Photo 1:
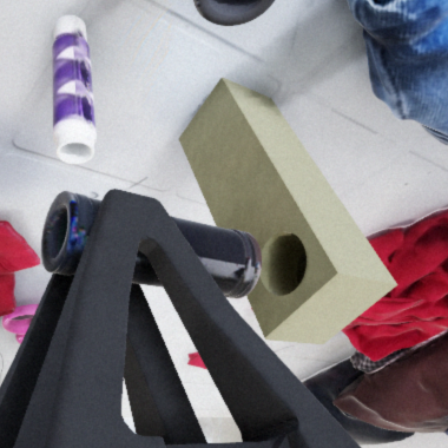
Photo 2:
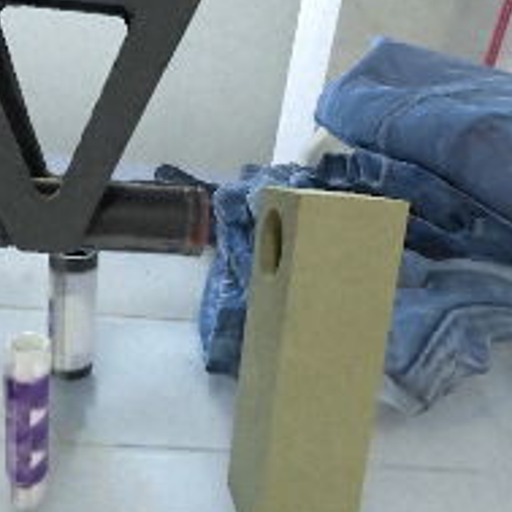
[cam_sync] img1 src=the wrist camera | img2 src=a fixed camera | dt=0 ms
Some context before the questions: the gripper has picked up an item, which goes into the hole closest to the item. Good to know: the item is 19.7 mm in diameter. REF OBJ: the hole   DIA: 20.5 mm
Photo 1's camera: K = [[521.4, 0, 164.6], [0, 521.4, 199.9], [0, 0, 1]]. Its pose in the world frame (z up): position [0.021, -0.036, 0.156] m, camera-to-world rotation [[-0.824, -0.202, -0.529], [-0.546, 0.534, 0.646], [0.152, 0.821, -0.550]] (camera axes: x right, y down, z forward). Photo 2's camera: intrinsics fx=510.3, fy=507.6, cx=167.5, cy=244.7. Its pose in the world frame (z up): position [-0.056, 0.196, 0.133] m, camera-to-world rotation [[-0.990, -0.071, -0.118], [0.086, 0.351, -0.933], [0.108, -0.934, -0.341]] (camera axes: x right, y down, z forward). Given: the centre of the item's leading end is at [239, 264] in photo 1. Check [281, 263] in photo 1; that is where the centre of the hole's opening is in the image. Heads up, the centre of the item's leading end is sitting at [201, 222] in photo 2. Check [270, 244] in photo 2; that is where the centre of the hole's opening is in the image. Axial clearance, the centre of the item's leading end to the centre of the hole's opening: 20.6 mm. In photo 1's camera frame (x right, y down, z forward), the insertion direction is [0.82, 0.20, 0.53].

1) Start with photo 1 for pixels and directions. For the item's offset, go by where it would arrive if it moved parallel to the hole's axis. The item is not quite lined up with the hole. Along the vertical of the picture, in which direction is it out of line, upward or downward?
Downward
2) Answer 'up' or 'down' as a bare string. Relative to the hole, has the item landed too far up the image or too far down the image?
down
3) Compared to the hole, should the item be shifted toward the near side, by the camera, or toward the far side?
Toward the far side, 3.5 mm.
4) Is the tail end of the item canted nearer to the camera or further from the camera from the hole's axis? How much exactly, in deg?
Further, 1.2°
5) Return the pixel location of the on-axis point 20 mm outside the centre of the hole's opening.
[234, 254]
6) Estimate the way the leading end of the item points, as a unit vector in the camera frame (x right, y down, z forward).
[0.83, 0.20, 0.51]
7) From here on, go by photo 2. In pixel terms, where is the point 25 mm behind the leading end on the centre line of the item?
[111, 217]
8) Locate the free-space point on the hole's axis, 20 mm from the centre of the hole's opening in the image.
[201, 239]
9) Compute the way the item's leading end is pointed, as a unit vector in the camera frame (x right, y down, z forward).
[0.99, 0.05, 0.13]
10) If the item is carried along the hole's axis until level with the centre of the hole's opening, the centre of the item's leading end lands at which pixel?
[271, 228]
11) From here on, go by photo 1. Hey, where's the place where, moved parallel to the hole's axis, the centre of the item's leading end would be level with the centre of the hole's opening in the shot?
[288, 273]
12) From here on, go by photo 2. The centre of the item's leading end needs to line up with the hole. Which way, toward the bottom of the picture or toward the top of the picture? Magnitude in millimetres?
Down, 4.6 mm
